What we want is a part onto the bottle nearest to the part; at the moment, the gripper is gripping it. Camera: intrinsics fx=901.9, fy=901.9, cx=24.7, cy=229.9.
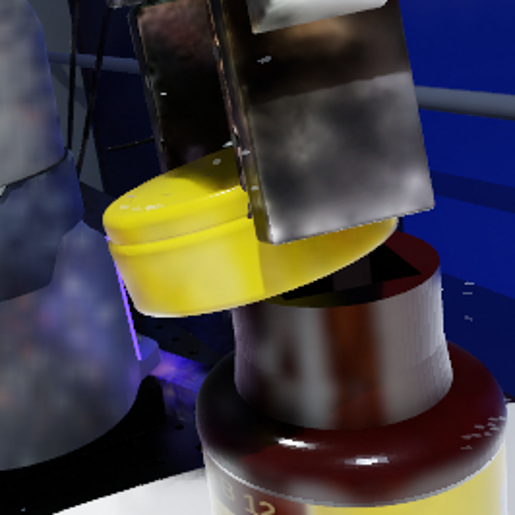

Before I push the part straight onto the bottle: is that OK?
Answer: Not yet. Tilt the part's back end 13 deg right and 7 deg closer to the camera, pivoting on its bottom. Move the part 10.2 mm right and 13.6 mm farther from the camera. Then guide it straight on.

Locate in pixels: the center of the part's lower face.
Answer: [260, 258]

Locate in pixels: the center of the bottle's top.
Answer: [329, 263]

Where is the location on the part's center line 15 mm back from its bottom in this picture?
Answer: [225, 165]

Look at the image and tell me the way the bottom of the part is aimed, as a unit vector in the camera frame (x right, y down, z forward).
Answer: [0.37, 0.92, 0.13]

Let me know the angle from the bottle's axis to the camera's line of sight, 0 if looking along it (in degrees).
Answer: 67 deg

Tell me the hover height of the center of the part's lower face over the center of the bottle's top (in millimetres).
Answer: 7.5 mm

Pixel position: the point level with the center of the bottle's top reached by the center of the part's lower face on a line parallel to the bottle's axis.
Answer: [265, 304]
